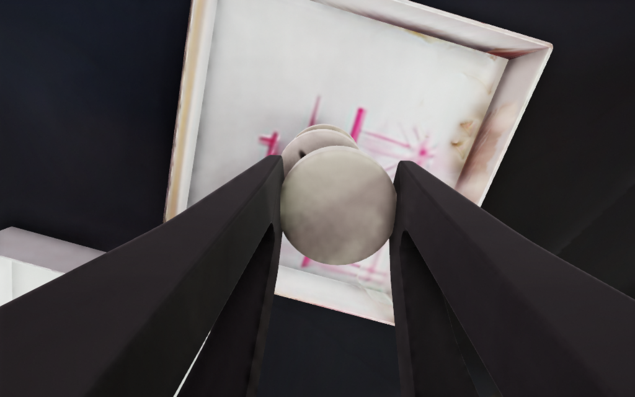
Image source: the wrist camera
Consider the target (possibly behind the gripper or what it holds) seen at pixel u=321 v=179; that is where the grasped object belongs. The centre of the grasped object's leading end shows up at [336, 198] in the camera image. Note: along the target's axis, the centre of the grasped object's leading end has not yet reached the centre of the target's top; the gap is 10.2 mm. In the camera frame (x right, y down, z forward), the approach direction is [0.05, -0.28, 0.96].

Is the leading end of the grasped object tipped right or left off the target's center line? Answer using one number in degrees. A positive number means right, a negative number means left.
0

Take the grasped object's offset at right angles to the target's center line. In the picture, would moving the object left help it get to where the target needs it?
Yes

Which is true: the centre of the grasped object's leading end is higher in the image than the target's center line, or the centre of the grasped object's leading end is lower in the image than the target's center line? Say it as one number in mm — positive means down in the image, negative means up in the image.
3

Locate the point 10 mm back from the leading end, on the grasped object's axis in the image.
[337, 211]

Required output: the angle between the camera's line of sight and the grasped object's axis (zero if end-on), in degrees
16°

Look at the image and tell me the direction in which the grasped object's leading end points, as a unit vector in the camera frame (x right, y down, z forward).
[0.06, -0.27, 0.96]

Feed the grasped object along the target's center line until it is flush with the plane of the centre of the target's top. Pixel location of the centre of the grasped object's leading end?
[336, 188]

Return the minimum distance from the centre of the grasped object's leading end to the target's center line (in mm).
5 mm
